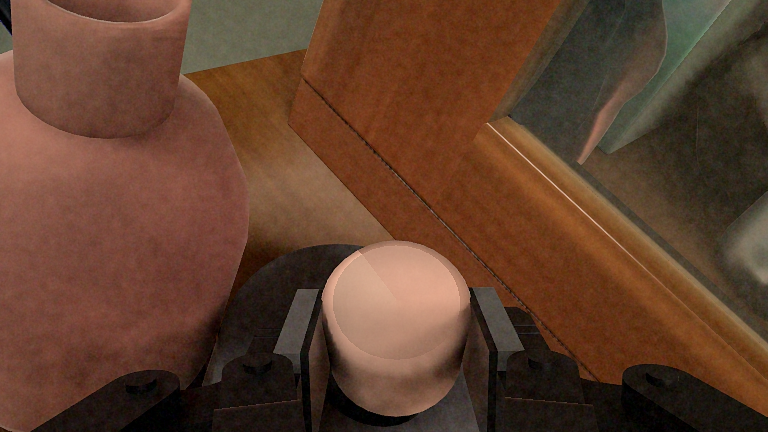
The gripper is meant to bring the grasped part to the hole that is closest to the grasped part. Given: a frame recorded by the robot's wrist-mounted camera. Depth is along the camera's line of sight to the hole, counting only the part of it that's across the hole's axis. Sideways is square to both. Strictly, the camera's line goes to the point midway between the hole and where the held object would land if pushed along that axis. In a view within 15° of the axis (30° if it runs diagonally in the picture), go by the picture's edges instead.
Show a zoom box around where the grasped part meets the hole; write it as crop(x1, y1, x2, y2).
crop(230, 142, 520, 432)
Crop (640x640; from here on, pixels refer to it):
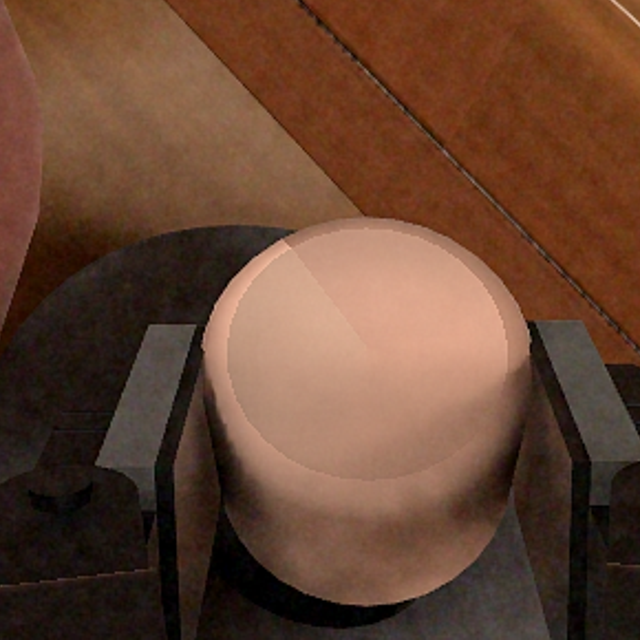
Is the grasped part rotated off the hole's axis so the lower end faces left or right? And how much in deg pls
right, 13 degrees
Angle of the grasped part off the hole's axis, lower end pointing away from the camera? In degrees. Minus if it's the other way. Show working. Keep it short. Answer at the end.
Lower end at (364, 459)
20 mm back along its center line: (366, 382)
If it were straight, that would be at (432, 362)
The difference has a component of 44.4 px toward the camera
At about 7.24 px/mm, that's 44.4 / 7.24 = 6.1 mm
Its top leans asin(6.1 / 20) = 18° that way, so its lower end points away from the camera
Answer: 18
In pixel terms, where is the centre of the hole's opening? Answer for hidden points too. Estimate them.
(316, 488)
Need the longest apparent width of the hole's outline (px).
294 px
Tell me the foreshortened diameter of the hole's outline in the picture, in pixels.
240 px
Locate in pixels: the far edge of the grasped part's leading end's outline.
(430, 343)
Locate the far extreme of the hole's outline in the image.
(380, 395)
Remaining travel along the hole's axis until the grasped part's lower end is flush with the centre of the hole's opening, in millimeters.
8.3 mm
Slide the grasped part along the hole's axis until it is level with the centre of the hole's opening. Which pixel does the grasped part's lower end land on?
(339, 494)
